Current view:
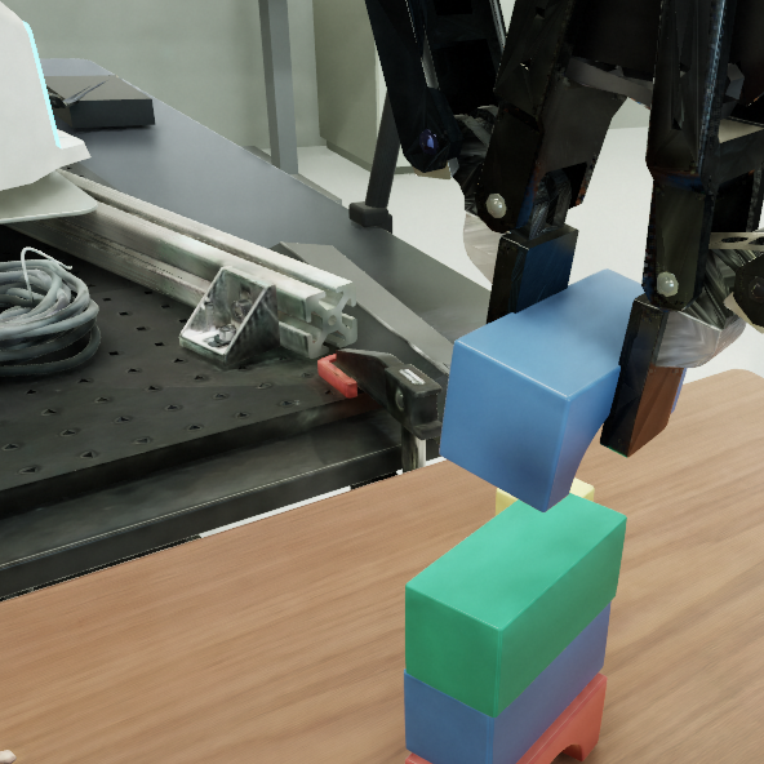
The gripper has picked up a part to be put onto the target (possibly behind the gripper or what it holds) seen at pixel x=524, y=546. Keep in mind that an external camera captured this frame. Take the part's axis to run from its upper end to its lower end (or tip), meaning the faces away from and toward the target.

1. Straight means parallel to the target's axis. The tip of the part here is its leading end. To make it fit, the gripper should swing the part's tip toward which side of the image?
Right
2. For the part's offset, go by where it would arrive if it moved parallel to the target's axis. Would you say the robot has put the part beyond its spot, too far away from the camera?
Yes
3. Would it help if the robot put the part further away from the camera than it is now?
No
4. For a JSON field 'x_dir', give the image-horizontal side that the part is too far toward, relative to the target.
right
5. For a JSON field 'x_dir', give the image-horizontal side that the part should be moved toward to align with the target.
left
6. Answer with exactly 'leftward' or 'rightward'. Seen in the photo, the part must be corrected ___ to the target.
leftward
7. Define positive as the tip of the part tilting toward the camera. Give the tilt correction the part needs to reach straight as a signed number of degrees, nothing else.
4.5
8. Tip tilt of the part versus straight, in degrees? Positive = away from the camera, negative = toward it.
+4.5°
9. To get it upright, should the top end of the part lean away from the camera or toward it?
away
